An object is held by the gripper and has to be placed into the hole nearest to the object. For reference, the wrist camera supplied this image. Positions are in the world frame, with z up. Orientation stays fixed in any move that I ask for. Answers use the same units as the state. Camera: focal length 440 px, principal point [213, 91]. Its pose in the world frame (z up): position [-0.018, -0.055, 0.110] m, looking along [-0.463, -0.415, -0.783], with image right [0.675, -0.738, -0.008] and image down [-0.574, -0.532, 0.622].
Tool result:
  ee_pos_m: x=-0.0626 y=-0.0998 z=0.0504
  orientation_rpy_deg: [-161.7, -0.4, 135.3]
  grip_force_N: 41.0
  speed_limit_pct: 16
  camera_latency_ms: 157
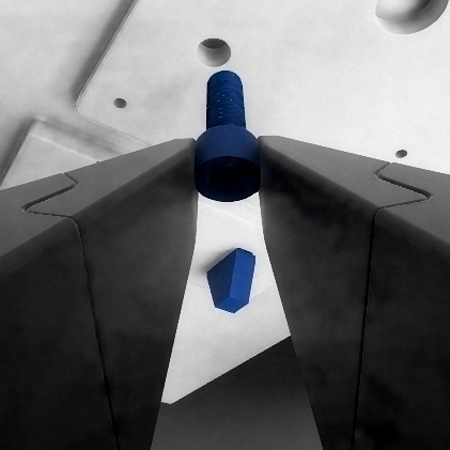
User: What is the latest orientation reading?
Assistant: [-161.7, -0.4, 135.3]
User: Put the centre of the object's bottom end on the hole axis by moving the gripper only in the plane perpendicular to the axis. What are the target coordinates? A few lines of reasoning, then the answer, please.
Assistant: Now at x=-0.0626 y=-0.0998 z=0.0504
Move by x=-0.0039 y=0.0002 z=0.0000
x: -0.0626 - 0.0039 = -0.0665
y: -0.0998 + 0.0002 = -0.0996
z: 0.0504 + 0.0000 = 0.0504
=> x=-0.0665 y=-0.0996 z=0.0504
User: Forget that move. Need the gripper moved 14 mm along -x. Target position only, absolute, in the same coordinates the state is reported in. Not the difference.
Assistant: x=-0.0766 y=-0.0998 z=0.0504
